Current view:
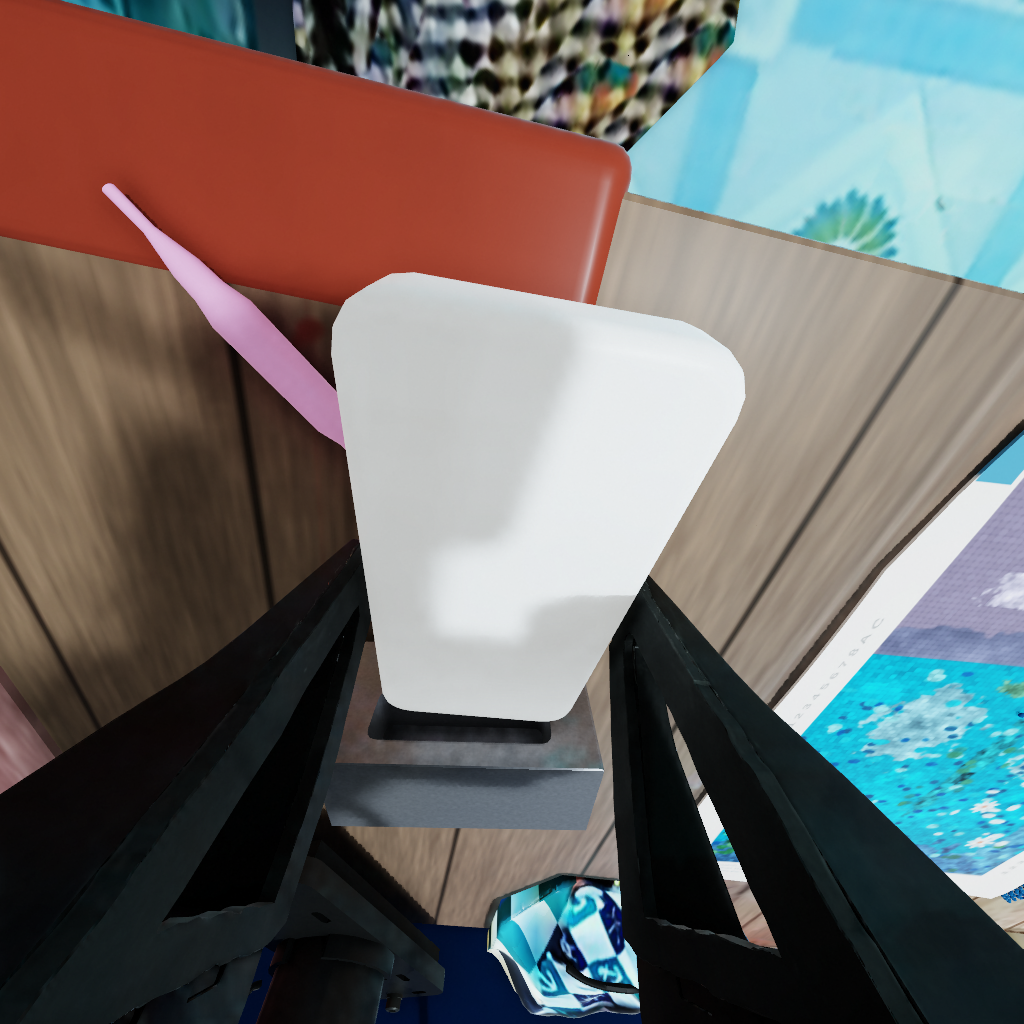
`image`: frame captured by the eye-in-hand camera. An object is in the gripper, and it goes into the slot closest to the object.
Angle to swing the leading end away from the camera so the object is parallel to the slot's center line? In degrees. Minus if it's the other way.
-13
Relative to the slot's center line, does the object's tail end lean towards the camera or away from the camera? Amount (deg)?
Towards, 13 degrees
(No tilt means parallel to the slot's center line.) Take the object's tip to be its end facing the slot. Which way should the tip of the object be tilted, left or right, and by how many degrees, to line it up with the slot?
Right, 4 degrees
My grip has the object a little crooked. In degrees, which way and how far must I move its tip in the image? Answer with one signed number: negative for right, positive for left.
-4°
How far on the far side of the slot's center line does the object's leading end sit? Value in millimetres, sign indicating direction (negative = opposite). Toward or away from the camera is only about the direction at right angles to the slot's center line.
2
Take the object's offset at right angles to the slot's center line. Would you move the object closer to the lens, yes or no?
Yes
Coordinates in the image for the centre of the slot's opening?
x=462, y=715
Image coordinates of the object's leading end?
x=478, y=693
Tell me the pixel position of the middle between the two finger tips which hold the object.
x=501, y=573
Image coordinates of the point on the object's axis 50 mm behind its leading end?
x=497, y=605
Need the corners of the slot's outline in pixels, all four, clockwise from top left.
x=381, y=690, x=547, y=695, x=552, y=744, x=364, y=739
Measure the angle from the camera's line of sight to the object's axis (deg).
24 degrees
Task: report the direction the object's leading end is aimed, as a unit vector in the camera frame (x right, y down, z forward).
[-0.15, 0.75, 0.64]
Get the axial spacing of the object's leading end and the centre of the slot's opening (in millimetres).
8 mm
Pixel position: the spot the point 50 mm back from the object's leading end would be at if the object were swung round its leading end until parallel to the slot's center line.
x=481, y=573
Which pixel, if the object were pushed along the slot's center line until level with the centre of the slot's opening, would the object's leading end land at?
x=477, y=708
